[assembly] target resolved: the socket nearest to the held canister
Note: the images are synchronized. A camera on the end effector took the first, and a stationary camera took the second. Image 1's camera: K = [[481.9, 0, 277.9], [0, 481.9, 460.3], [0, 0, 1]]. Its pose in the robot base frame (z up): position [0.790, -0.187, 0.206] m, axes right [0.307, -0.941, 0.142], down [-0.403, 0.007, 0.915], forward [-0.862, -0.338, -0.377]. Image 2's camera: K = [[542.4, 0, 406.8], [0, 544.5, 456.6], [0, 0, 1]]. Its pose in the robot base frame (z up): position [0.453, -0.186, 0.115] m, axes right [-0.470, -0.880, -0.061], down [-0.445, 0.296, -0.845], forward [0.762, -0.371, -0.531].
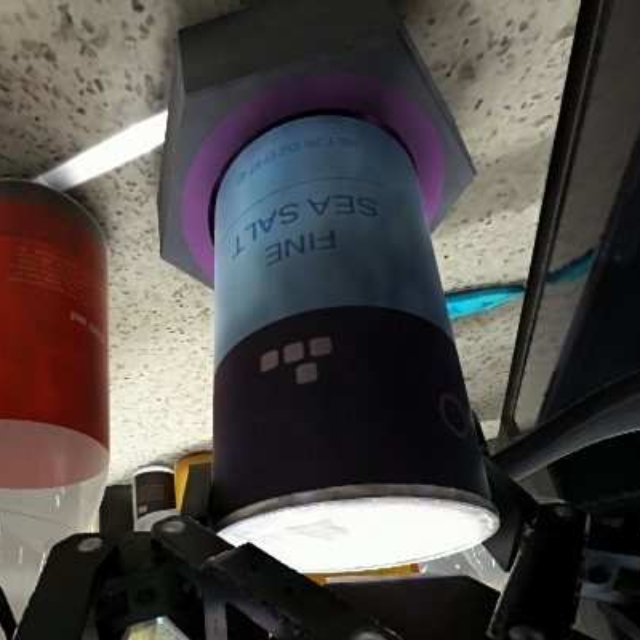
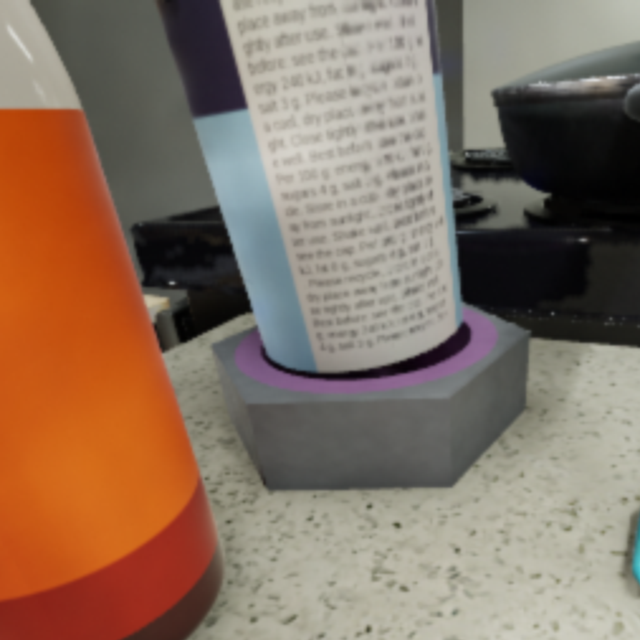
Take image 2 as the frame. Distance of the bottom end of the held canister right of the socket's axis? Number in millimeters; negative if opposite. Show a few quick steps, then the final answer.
Leading end at [363, 326], socket at [366, 336]
Gap along the axis ≈ 4.1 mm
Pushed straight in, it lands at [364, 335]
Its miss has a component of 2.0 px left
Scale that way ≈ 2.35 px/mm
Offset = 2.0 / 2.35 = 0.9 mm
Final answer: -0.9
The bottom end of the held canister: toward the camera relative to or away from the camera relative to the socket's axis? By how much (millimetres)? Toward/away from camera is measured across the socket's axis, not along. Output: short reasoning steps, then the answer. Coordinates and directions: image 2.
Image 2: leading end at [363, 326], socket at [366, 336]
Image 1: leading end at [316, 221], socket at [312, 218]
Let g be the gap along the axis, d the offset away from image 2's camera, and s the offset to the right in image 2
s ≈ -0.9 mm
In image 2 it looks 4.5 mm out along the axis: 0.94 g + 0.33 d = 4.5
In image 1 it looks 1.1 mm across the axis (right is positive): 0.82 d + 0.57 s = 1.1
Solving: g = 4.1 mm, d = 2.0 mm
Final answer: Away, 2.0 mm
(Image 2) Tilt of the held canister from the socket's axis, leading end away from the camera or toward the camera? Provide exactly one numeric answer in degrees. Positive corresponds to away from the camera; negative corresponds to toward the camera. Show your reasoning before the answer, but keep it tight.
If it were straight, the held canister would be seen about 72° from end-on
It's seen about 69° from end-on
Its tail end leans 72 - 69 = 3° toward the camera, so its leading end points away from the camera
Final answer: 3
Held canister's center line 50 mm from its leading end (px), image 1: [327, 316]
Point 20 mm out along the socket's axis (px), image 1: [320, 253]
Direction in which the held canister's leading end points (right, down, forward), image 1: [-0.05, -0.92, 0.40]
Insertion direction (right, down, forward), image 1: [-0.14, -0.92, 0.38]
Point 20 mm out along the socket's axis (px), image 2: [361, 289]
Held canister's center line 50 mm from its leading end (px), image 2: [339, 198]
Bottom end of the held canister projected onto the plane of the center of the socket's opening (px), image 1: [314, 214]
